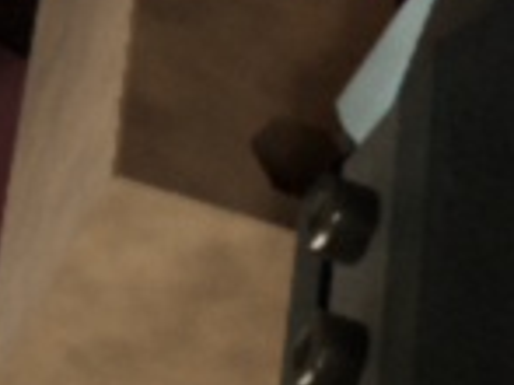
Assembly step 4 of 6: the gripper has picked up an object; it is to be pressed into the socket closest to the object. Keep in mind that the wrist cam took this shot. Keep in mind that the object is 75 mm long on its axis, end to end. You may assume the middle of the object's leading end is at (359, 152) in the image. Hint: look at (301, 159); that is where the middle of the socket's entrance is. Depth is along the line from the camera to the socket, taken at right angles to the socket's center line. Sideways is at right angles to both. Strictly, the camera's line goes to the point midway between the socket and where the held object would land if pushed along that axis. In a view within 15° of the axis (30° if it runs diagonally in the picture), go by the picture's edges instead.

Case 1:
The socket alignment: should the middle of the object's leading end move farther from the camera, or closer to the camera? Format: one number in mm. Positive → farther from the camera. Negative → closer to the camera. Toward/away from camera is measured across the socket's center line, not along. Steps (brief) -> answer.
Leading end at (359, 152), socket at (301, 159)
Gap along the axis ≈ 0.1 mm
Pushed straight in, it lands at (358, 153)
Its miss has a component of 37.3 px farther from the camera
Scale that way ≈ 7.94 px/mm
Offset = 37.3 / 7.94 = 4.7 mm
Answer: -4.7
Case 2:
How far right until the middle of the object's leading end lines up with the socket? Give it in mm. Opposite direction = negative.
-3.7
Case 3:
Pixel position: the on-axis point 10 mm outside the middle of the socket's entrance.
(352, 82)
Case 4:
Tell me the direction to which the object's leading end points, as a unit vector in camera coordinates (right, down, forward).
[-0.46, 0.68, 0.57]
